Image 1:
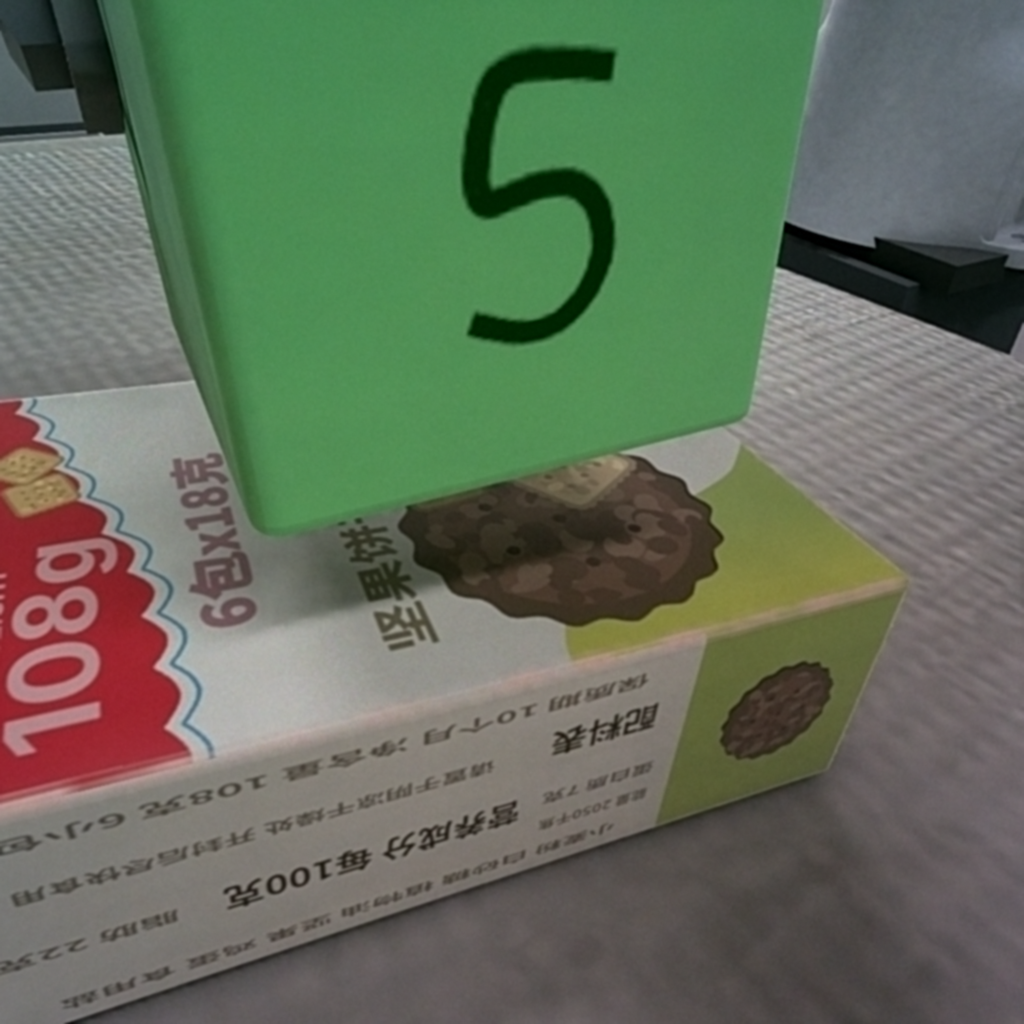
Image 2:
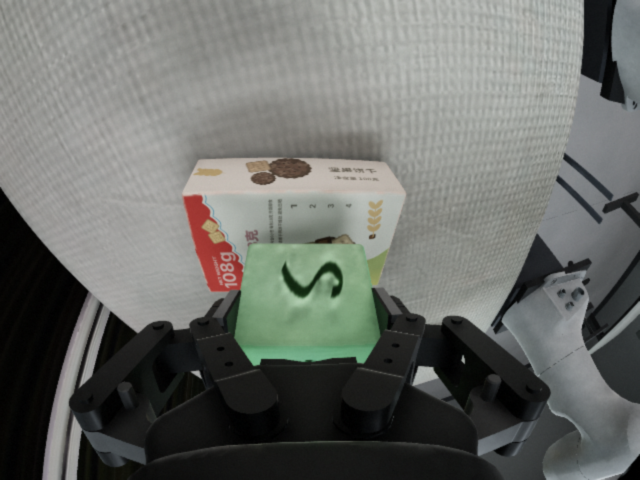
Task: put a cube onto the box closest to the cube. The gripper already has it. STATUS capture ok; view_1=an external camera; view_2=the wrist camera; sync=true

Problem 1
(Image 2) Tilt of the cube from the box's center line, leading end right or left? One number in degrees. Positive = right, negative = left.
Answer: +5

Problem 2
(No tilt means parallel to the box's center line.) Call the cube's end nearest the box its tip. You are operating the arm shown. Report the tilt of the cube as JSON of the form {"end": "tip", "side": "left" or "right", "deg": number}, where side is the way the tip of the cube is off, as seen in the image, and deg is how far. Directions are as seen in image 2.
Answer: {"end": "tip", "side": "right", "deg": 5}

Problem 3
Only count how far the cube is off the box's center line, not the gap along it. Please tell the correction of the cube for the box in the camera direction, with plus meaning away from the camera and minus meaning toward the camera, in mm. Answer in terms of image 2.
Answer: -5.7 mm

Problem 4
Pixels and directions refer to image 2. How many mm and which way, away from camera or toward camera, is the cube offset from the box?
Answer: 5.7 mm away from the camera.

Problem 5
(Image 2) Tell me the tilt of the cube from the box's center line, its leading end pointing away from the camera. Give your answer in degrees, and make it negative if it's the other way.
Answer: +1

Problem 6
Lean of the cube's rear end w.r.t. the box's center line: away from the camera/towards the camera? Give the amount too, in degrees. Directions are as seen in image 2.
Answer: 1° towards

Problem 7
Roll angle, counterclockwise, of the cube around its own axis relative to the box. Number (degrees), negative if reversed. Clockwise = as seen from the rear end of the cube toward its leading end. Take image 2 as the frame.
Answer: +2

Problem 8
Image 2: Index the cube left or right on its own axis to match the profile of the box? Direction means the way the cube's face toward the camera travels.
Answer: Right

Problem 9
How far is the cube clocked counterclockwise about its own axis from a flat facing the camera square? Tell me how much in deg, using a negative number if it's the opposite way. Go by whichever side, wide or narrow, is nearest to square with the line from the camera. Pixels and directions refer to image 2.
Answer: -1

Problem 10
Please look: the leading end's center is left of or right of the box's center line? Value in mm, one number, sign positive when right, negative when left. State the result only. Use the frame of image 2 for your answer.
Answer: +5.5

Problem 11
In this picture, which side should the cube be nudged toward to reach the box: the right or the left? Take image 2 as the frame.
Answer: It should be nudged toward the left.
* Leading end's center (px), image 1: (436, 372)
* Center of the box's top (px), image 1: (391, 484)
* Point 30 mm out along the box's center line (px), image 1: (390, 325)
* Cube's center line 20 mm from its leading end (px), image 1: (429, 248)
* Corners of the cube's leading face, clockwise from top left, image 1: (176, 328), (545, 267), (753, 425), (247, 553)
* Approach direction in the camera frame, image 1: [-0.07, 0.82, 0.57]
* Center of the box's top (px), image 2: (296, 249)
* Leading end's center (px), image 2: (306, 278)
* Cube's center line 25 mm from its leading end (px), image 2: (307, 308)
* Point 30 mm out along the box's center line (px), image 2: (299, 281)
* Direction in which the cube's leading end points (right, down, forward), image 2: [-0.04, -0.68, 0.74]
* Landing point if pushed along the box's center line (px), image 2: (303, 254)
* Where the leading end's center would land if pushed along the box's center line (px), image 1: (433, 495)

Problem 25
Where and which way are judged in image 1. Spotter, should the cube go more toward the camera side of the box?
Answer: No
